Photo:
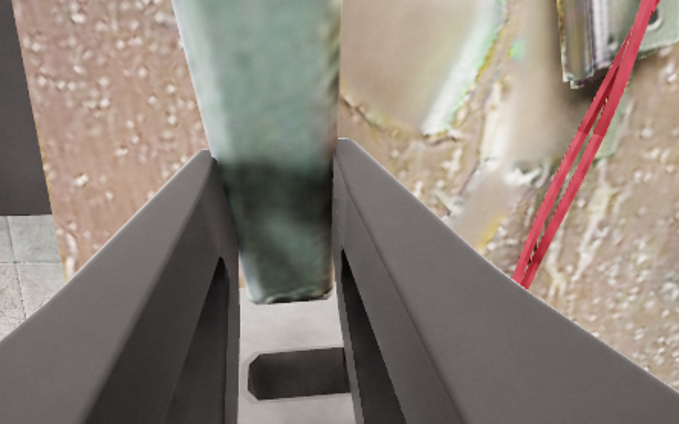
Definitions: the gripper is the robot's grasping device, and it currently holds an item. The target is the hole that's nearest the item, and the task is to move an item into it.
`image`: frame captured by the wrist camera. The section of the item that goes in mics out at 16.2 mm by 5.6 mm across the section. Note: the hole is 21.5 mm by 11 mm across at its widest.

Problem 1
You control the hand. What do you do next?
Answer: Tilt the item's rear end 15.2° farther from the camera, pivoting on its leading end. Move the item 7.4 mm closer to the camera. Then guide it straight in.
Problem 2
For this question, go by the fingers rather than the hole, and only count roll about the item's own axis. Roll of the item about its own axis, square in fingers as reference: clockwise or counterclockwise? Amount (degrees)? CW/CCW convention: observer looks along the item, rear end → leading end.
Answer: 1.2° counterclockwise
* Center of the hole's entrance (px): (302, 372)
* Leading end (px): (290, 290)
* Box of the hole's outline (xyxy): [247, 347, 359, 400]
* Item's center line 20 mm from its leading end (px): (283, 218)
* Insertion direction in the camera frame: [0.08, 0.83, 0.56]
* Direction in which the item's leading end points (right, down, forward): [0.05, 0.65, 0.76]
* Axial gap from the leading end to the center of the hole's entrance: 14.9 mm
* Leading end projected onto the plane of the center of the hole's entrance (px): (296, 343)
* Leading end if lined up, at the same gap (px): (296, 318)
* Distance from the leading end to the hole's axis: 7.4 mm
